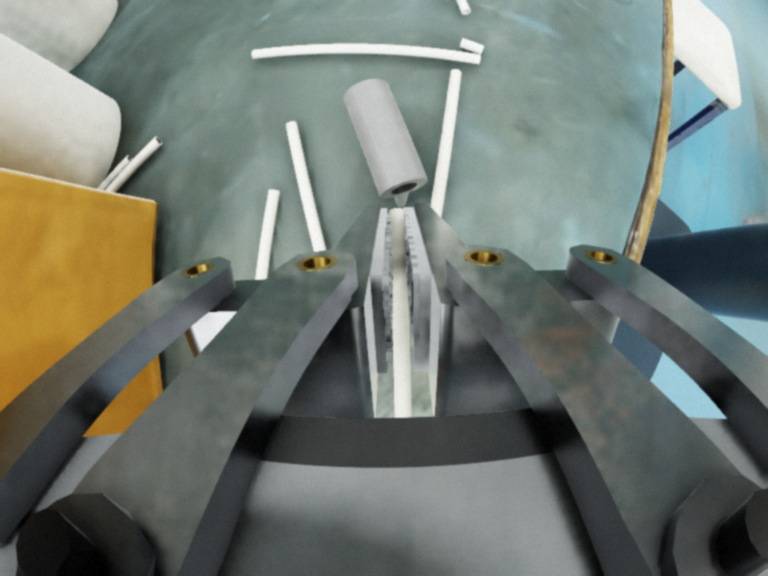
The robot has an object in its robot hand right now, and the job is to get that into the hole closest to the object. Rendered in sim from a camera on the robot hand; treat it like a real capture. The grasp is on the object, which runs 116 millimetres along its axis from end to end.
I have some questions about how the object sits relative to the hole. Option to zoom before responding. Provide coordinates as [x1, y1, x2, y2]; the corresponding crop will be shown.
[300, 140, 460, 300]
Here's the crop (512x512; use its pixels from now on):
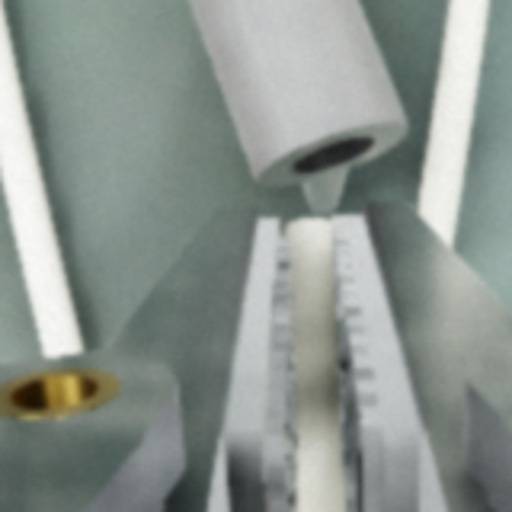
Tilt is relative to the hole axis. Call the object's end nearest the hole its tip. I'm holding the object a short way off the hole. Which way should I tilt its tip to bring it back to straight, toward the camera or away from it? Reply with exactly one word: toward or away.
toward
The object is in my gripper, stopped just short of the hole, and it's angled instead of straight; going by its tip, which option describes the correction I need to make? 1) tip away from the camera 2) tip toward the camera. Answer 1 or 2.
2
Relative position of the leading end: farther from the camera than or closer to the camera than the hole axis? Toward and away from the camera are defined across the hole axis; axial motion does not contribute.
Closer
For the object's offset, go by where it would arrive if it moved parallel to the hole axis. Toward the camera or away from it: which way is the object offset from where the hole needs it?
Toward
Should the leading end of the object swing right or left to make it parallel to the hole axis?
Left
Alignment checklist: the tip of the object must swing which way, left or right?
left
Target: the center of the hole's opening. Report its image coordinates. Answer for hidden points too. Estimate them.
[332, 155]
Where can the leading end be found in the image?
[311, 226]
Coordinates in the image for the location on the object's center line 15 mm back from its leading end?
[316, 367]
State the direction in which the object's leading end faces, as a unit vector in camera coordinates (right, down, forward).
[-0.03, -0.99, 0.11]
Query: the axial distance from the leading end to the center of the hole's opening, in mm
6.9
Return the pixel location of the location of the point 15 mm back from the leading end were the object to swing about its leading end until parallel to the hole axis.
[359, 362]
